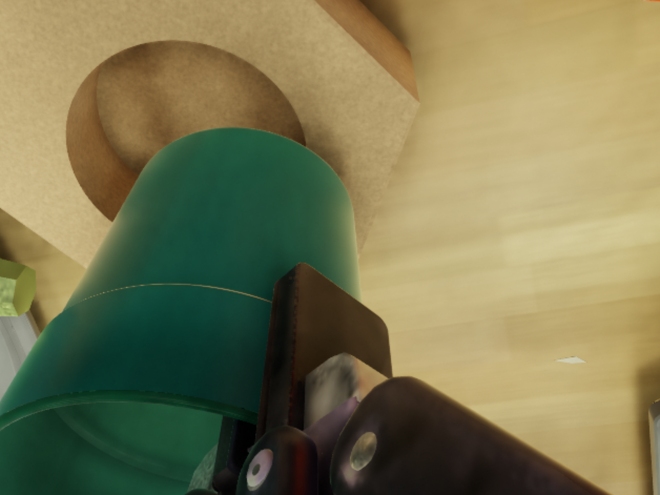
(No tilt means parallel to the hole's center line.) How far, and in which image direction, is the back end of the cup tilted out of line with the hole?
2° to the right

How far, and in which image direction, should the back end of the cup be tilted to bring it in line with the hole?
2° to the left

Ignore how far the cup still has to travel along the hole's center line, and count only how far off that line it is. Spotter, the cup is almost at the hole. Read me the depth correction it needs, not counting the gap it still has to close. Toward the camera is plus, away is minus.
+7.5 mm

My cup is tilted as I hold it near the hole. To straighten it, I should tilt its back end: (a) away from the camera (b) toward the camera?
b

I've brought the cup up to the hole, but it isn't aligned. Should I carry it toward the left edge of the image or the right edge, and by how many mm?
The left edge, 19.4 mm

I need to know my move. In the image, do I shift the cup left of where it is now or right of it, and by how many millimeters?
Left of it, 19.4 mm

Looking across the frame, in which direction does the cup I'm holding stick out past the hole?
To the right.
